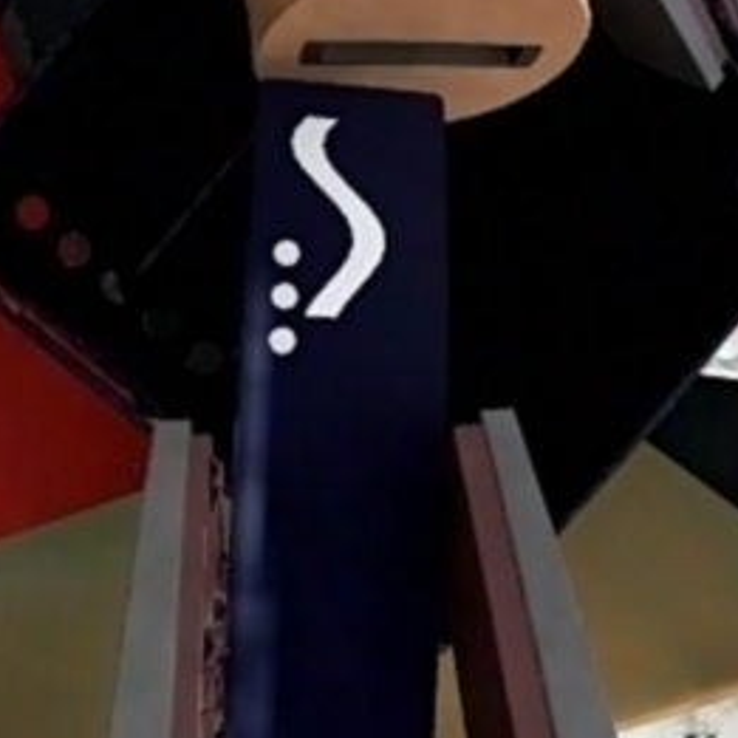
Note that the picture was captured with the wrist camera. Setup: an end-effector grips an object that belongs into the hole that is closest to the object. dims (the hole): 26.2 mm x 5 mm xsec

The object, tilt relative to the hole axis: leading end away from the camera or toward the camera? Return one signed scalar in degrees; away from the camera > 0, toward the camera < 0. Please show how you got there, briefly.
If it were straight, the object would be seen about 62° from end-on
It's seen about 63° from end-on
Its back end leans 63 - 62 = 1° away from the camera, so its leading end points toward the camera
Final answer: -1
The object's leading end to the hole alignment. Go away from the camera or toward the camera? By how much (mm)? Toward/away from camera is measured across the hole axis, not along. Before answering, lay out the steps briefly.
Leading end at (351, 86), hole at (424, 53)
Gap along the axis ≈ 5.0 mm
Pushed straight in, it lands at (347, 51)
Its miss has a component of 13.0 px toward the camera
Scale that way ≈ 3.93 px/mm
Offset = 13.0 / 3.93 = 3.3 mm
Final answer: 3.3 mm away
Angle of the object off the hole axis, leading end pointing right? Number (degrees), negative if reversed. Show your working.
Leading end at (351, 86)
50 mm back along its center line: (339, 508)
If it were straight, that would be at (400, 505)
The difference has a component of 60.5 px left
At about 9.31 px/mm, that's 60.5 / 9.31 = 6.5 mm
Its back end leans asin(6.5 / 50) = 7° that way, so its leading end points right
Final answer: 7
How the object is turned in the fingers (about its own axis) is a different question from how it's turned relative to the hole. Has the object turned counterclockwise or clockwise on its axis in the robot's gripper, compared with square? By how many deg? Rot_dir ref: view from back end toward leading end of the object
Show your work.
Across its leading end, its midline runs from (257, 78) to (443, 95)
Square in the fingers, that would run from (257, 82) to (444, 91)
So it's rolled about 5° clockwise
Final answer: 5 degrees clockwise
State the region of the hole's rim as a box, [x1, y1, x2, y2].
[319, 42, 525, 65]
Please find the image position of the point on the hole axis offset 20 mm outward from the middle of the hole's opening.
(447, 199)
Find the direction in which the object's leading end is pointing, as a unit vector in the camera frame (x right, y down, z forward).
[0.04, -0.95, 0.31]
